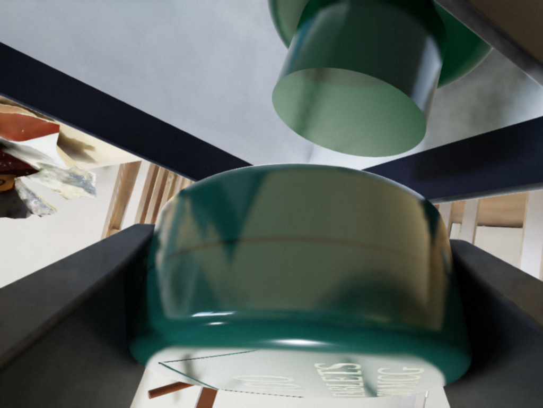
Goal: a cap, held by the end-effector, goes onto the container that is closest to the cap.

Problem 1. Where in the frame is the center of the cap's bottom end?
(297, 243)
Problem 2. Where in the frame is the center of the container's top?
(345, 119)
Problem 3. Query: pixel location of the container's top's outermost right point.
(422, 141)
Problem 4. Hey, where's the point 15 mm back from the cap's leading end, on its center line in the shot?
(295, 352)
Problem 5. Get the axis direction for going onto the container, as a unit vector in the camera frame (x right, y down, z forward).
[0.31, -0.91, 0.27]
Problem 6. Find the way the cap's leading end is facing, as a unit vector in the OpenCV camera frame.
[0.05, -0.85, 0.52]
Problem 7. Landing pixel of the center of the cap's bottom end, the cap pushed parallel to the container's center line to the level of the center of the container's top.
(353, 68)
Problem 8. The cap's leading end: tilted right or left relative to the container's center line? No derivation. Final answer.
Left
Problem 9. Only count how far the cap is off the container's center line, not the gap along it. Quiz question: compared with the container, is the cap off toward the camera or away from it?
Toward it
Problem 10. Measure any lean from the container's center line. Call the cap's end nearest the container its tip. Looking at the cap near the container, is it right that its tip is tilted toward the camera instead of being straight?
No
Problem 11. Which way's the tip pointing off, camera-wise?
Away from the camera.
